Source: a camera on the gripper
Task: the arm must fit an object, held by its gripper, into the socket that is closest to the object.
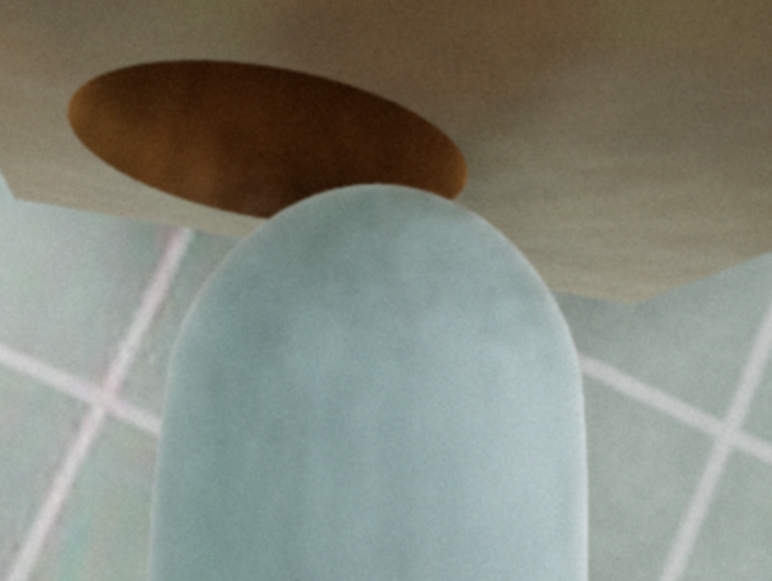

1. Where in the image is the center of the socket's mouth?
(272, 159)
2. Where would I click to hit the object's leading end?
(383, 191)
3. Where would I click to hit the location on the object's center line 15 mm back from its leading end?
(375, 384)
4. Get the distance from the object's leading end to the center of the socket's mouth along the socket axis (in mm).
1.4
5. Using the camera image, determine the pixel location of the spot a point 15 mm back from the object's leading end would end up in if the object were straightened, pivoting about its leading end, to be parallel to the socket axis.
(360, 381)
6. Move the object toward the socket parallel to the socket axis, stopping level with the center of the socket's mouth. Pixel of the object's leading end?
(385, 174)
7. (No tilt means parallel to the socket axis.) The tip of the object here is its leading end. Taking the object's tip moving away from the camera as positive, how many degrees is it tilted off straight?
-4°
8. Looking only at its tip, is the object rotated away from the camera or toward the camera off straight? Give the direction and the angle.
Toward the camera, 4°
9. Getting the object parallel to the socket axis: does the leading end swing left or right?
Right
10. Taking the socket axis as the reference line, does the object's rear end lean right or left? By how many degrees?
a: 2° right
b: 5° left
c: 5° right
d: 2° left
c
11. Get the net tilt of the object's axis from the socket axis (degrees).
6
